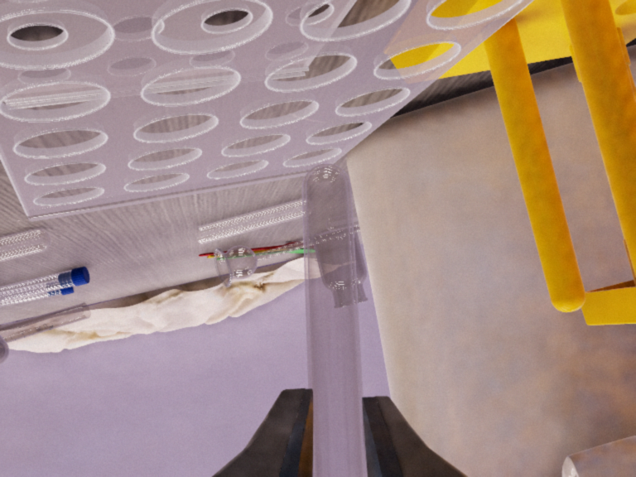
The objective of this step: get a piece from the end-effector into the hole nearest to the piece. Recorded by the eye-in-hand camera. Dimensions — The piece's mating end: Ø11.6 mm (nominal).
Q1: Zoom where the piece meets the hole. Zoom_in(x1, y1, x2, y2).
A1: zoom_in(190, 100, 440, 350)
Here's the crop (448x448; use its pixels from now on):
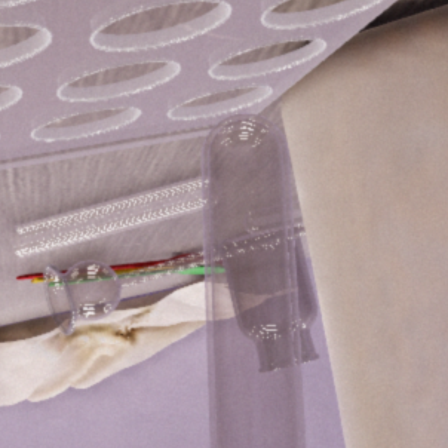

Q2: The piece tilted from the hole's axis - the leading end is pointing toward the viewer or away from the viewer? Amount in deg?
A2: 13° away

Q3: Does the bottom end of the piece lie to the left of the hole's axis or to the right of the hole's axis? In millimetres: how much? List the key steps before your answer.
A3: Leading end at [243, 117], hole at [220, 103]
Gap along the axis ≈ 2.8 mm
Pushed straight in, it lands at [238, 96]
Its miss has a component of 19.5 px to the right
Scale that way ≈ 7.49 px/mm
Offset = 19.5 / 7.49 = 2.6 mm
Final answer: 2.6 mm right

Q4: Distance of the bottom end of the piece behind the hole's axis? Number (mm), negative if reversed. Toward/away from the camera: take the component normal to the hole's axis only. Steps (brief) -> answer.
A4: Leading end at [243, 117], hole at [220, 103]
Gap along the axis ≈ 2.8 mm
Pushed straight in, it lands at [238, 96]
Its miss has a component of 2.7 px toward the viewer
Scale that way ≈ 1.58 px/mm
Offset = 2.7 / 1.58 = 1.7 mm
Final answer: -1.7

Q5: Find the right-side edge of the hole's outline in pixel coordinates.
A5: [270, 91]

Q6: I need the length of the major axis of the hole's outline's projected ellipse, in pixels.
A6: 101

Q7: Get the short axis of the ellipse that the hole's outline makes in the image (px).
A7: 21

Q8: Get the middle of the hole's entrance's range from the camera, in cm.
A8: 16.5 cm

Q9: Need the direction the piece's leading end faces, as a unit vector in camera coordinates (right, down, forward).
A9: [-0.04, -0.95, 0.31]

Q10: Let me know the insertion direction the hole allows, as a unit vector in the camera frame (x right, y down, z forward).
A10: [-0.23, -0.97, 0.09]

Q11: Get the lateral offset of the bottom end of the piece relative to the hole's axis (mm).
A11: 3.1
